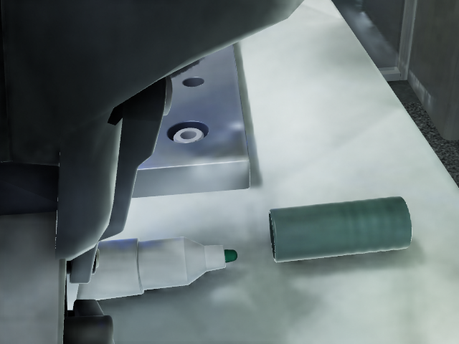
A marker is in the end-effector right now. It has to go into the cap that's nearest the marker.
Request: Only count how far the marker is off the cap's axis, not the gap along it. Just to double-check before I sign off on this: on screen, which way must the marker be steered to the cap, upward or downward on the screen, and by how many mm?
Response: Upward, 4.9 mm
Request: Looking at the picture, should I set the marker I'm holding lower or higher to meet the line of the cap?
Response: higher
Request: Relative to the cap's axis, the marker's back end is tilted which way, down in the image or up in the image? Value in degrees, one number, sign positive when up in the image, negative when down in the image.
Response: 0
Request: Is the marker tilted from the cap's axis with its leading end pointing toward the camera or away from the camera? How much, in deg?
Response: Away, 3 deg
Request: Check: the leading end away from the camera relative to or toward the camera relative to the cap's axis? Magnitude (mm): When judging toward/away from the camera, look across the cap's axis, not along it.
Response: Can't tell exactly from this view: probably between 18.0 mm toward and 1.0 mm away. A closer look or another angle would help.
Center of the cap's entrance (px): (272, 235)
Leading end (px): (237, 254)
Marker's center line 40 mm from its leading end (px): (108, 268)
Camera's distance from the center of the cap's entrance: 17.6 cm
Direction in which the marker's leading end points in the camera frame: [0.99, -0.10, 0.06]
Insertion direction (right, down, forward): [0.99, -0.10, 0.00]
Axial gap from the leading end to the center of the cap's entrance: 11.7 mm
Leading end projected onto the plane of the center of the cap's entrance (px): (274, 251)
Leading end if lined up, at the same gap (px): (235, 239)
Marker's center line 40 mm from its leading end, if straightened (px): (110, 267)
